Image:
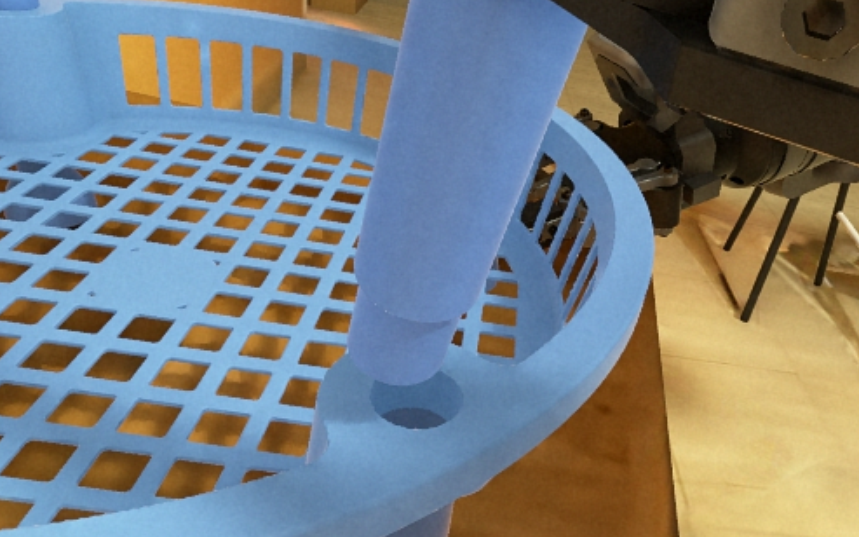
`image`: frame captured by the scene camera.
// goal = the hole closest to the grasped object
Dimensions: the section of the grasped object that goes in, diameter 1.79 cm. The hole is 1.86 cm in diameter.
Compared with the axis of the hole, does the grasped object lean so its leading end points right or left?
left

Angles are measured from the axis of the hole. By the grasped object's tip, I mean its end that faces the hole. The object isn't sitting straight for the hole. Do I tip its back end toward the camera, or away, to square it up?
Away

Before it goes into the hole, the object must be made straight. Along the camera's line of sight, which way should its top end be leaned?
Away from the camera

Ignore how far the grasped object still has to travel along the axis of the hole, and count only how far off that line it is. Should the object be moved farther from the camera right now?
Yes

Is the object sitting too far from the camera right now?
No

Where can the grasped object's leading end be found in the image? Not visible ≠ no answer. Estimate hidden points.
[396, 348]

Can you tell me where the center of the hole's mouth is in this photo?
[416, 395]

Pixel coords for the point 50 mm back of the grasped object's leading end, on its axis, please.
[464, 123]

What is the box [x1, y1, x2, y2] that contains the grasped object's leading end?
[346, 310, 444, 389]

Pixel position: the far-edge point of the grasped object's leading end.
[402, 311]

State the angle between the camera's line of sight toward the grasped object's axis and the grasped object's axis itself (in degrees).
39.1°

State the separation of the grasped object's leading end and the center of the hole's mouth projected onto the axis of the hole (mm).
16.6 mm

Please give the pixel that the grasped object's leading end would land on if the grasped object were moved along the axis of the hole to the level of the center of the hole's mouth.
[389, 415]

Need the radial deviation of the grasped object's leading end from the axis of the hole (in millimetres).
7.9 mm
